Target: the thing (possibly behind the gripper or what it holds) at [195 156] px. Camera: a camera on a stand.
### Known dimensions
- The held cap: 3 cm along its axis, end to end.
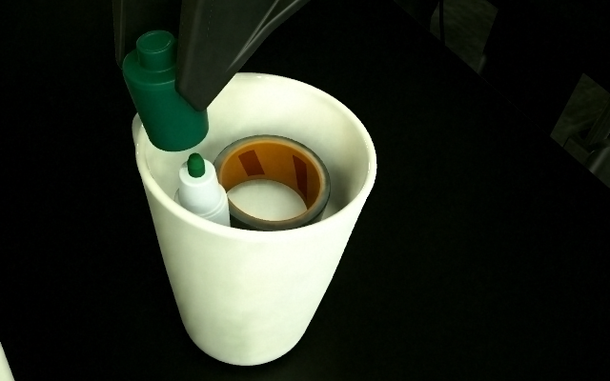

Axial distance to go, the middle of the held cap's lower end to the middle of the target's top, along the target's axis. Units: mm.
11 mm
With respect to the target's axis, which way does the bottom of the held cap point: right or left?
right
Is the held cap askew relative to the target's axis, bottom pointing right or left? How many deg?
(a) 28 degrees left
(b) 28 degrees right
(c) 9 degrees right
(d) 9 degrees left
c
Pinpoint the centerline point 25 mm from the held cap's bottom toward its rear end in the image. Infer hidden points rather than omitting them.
x=159, y=59
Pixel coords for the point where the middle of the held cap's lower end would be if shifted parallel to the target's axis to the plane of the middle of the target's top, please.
x=180, y=157
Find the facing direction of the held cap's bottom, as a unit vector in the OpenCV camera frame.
[0.04, 0.64, 0.77]
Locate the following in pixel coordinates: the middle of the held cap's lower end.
x=179, y=130
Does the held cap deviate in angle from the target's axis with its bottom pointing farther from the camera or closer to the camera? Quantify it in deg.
farther, 1 degree
